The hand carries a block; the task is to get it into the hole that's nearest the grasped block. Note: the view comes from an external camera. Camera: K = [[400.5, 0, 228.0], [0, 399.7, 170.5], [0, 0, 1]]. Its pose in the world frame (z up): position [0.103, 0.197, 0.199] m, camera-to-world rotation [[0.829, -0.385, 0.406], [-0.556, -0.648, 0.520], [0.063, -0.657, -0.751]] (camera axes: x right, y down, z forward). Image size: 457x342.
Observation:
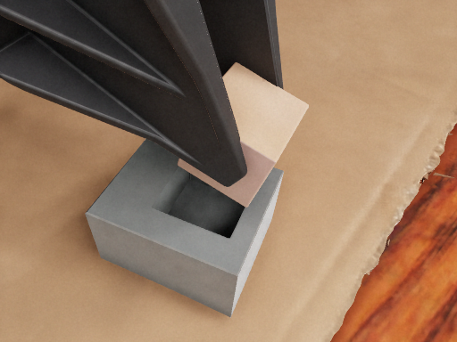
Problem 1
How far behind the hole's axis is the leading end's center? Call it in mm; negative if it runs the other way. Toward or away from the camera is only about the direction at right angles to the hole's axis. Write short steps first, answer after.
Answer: Leading end at (230, 159), hole at (207, 191)
Gap along the axis ≈ 6.4 mm
Pushed straight in, it lands at (228, 171)
Its miss has a component of 21.6 px away from the viewer
Scale that way ≈ 2.06 px/mm
Offset = 21.6 / 2.06 = 10.5 mm
So: +10.5
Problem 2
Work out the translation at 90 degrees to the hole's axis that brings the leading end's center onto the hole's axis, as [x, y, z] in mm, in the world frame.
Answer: [-12.1, -4.2, 0.0]
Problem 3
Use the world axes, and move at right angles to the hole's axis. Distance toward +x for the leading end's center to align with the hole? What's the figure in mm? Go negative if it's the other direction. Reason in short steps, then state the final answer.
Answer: Move to the right ≈ -7.3 mm, along [0.81, -0.59, 0.00]
Move away from the viewer ≈ -10.5 mm, along [0.59, 0.81, 0.00]
x: -7.3 × 0.81 + -10.5 × 0.59 = -12.1 mm
So: -12.1
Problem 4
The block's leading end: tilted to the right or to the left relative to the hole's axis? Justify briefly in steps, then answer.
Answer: Leading end at (230, 159)
20 mm back along its center line: (246, 125)
If it were straight, that would be at (233, 118)
The difference has a component of 12.5 px to the right
At about 3.03 px/mm, that's 12.5 / 3.03 = 4.1 mm
Its top leans asin(4.1 / 20) = 12° that way, so its leading end points to the left
So: Left
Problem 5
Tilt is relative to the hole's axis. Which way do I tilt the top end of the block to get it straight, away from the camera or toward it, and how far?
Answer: Away from the camera, 7 degrees
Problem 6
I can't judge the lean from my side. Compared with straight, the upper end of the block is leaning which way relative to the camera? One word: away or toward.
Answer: toward
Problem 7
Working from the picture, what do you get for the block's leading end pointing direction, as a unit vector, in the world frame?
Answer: [-0.10, 0.22, -0.97]
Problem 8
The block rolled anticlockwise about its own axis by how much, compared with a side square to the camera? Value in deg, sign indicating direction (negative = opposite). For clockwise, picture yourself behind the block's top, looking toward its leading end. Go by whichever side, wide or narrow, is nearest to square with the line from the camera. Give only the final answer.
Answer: -7
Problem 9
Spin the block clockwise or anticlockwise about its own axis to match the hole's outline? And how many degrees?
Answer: 4 deg anticlockwise
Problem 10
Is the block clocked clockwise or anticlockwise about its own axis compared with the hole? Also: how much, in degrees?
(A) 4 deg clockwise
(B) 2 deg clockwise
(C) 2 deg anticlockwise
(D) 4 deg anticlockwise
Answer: A
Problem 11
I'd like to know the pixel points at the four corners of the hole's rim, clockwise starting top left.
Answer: (189, 151), (260, 176), (229, 238), (150, 207)
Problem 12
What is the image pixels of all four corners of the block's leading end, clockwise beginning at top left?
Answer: (215, 116), (278, 154), (246, 208), (176, 165)
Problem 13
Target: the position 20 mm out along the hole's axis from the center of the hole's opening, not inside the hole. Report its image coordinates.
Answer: (209, 153)
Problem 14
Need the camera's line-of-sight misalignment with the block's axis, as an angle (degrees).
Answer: 38
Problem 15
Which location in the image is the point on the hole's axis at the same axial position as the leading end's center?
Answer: (208, 180)
